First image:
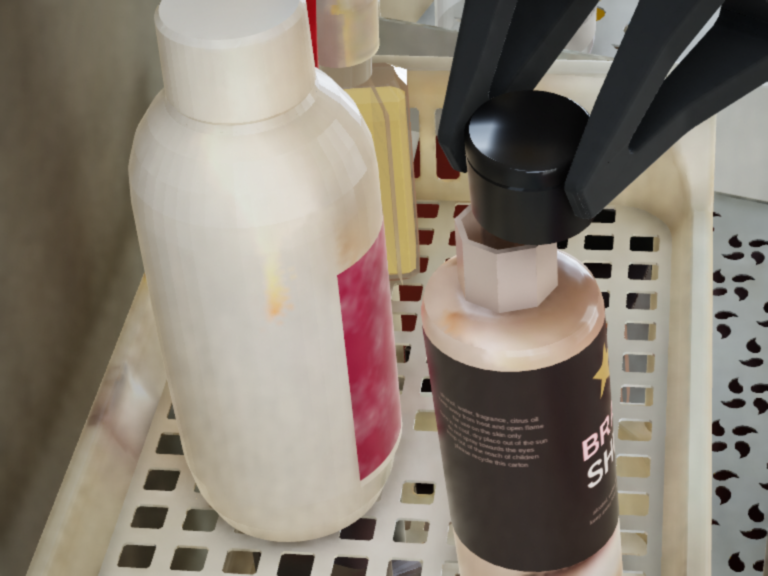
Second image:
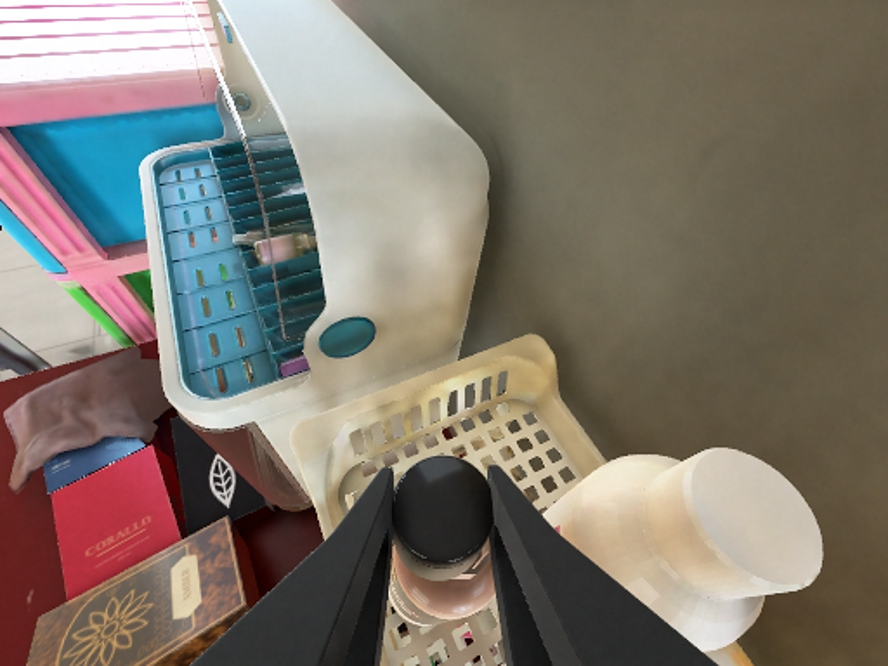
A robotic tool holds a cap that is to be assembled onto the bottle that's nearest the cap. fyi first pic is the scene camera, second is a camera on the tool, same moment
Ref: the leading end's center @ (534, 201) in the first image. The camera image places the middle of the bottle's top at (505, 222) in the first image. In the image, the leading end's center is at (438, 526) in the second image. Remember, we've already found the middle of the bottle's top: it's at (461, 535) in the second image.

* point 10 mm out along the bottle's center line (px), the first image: (503, 184)
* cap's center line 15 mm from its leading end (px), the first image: (535, 145)
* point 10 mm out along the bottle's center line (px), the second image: (466, 528)
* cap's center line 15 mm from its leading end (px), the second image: (439, 510)
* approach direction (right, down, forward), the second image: [-0.09, 0.60, 0.79]
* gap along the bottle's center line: 8.6 mm
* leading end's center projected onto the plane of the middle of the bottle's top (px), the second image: (436, 532)
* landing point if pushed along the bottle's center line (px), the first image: (535, 234)
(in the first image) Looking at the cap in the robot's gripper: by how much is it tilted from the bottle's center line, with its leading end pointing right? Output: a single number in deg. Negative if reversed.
-1
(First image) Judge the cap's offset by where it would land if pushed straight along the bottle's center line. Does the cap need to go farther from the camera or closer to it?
Farther from the camera, by 4.6 mm.
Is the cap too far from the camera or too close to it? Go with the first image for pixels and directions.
Too close to the camera, by 4.6 mm.
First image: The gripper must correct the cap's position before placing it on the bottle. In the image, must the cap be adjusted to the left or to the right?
To the left
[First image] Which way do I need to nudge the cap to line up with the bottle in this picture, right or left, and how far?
Left, 6.3 mm
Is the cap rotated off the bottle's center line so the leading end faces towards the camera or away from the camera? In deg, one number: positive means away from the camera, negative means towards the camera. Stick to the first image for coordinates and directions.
6
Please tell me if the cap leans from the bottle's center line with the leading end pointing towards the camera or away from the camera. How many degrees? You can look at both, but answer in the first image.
away, 6 degrees
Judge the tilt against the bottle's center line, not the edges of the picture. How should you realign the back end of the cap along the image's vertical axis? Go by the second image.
Tilt it down
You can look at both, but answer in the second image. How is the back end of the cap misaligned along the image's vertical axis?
Tilted up
